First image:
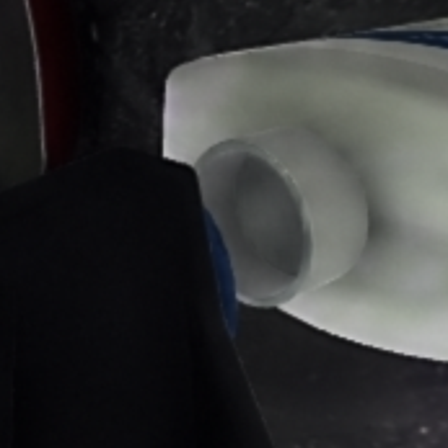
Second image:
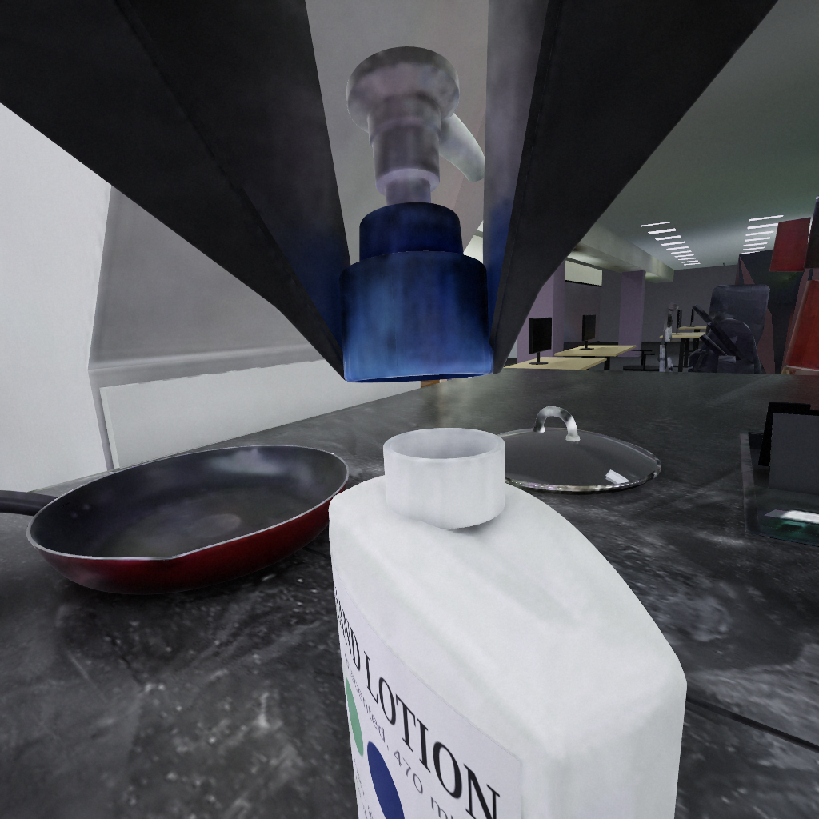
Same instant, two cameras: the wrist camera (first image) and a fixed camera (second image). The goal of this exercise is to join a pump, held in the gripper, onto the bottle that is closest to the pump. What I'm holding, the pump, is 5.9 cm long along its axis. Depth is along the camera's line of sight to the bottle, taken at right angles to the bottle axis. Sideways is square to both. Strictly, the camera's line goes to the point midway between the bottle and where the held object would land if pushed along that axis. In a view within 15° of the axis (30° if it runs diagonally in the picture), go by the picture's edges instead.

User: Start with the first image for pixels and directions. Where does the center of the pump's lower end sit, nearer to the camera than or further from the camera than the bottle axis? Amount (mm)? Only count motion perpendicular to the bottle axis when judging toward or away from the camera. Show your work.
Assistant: The first image: leading end at (173, 282), bottle at (243, 224)
The second image: leading end at (419, 378), bottle at (443, 442)
Let g be the gap along the axis, d the offset away from the first image's camera, and s the offset downward in the first image
s ≈ 4.5 mm
In the first image it looks 12.3 mm out along the axis: 0.71 g + 0.7 d - 0.02 s = 12.3
In the second image it looks -4.5 mm across the axis (right is positive): -0.89 d - 0.45 s = -4.5
Solving: g = 14.7 mm, d = 2.8 mm
Answer: Further, 2.8 mm

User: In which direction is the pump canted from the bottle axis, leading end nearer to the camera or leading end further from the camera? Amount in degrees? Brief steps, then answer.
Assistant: If it were straight, the pump would be seen about 51° from end-on
It's seen about 57° from end-on
Its tail end leans 57 - 51 = 6° further from the camera, so its leading end points nearer to the camera
Answer: Nearer, 6°

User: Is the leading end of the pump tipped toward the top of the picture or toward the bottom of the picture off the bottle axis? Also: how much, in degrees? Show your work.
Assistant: Leading end at (173, 282)
10 mm back along its center line: (113, 294)
If it were straight, that would be at (120, 304)
The difference has a component of 10.7 px toward the top of the picture
At about 7.47 px/mm, that's 10.7 / 7.47 = 1.4 mm
Its tail end leans asin(1.4 / 10) = 8° that way, so its leading end points toward the bottom of the picture
Answer: Down, 8°

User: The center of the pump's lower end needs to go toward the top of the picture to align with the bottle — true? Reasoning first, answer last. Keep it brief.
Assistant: Leading end at (173, 282), bottle at (243, 224)
Gap along the axis ≈ 14.5 mm
Pushed straight on, it lands at (241, 256)
Its miss has a component of 29.5 px toward the bottom of the picture
Scale that way ≈ 6.59 px/mm
Offset = 29.5 / 6.59 = 4.5 mm
Answer: Yes
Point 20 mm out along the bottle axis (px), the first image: (145, 259)
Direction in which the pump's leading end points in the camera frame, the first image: [0.85, -0.04, 0.53]
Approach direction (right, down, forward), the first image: [0.76, -0.14, 0.64]
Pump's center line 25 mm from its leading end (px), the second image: (412, 256)
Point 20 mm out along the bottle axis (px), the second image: (440, 349)
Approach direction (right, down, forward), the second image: [0.05, 0.98, 0.20]
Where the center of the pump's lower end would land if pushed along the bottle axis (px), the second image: (422, 446)
